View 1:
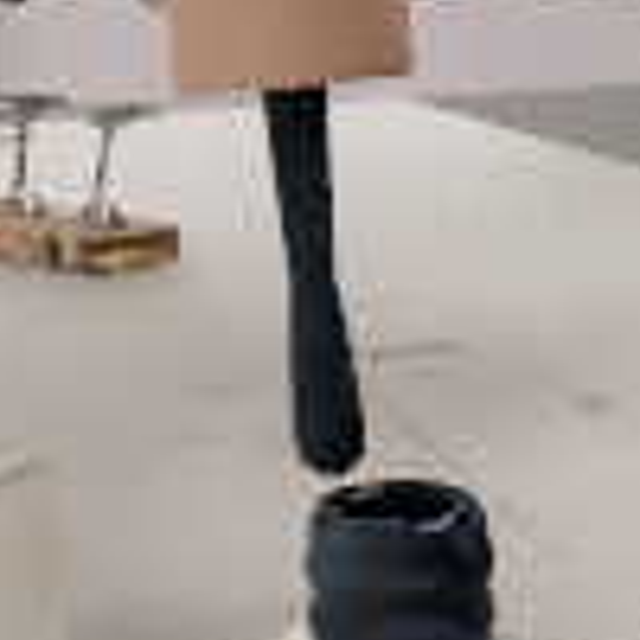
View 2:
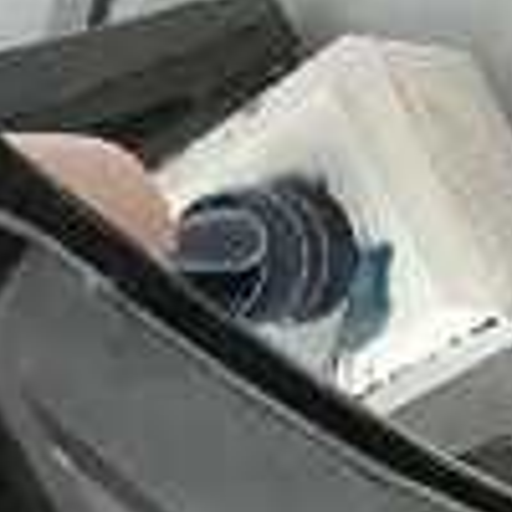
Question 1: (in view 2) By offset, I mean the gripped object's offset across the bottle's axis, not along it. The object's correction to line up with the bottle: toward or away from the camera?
Away
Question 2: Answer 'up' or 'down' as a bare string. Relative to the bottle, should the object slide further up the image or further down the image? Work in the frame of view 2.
down
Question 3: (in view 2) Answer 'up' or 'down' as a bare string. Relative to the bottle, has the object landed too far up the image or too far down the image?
up
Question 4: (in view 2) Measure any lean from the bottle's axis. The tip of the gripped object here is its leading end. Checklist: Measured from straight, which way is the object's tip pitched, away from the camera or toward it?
The tip is pitched 6° away from the camera.
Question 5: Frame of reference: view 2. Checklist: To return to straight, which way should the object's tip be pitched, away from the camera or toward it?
The tip should be pitched 6° toward the camera.
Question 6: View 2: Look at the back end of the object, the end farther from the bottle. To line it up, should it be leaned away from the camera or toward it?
Away
